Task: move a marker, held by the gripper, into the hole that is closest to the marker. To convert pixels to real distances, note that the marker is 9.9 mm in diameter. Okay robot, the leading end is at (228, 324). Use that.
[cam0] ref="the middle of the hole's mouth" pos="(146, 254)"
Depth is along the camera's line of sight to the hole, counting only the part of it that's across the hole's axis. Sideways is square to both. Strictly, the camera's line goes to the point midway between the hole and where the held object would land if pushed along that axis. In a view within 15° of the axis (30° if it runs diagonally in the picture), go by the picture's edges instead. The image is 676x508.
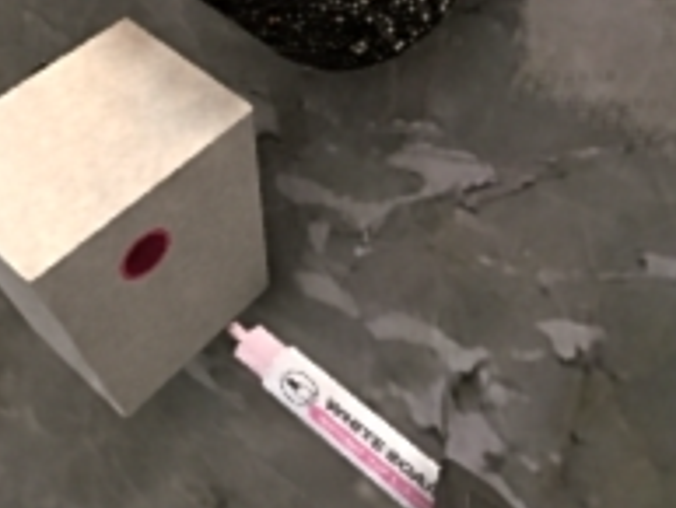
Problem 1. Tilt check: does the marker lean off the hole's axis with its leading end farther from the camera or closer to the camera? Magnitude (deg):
Closer, 1°
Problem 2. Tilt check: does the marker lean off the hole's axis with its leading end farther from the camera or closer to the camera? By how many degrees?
Closer, 1°
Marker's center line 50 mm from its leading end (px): (414, 480)
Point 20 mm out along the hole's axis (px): (208, 308)
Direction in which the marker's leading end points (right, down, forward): [-0.76, -0.58, 0.29]
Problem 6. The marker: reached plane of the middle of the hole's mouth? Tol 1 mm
No
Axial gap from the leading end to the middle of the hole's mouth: 25.2 mm
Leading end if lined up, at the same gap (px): (225, 322)
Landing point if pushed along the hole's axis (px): (149, 256)
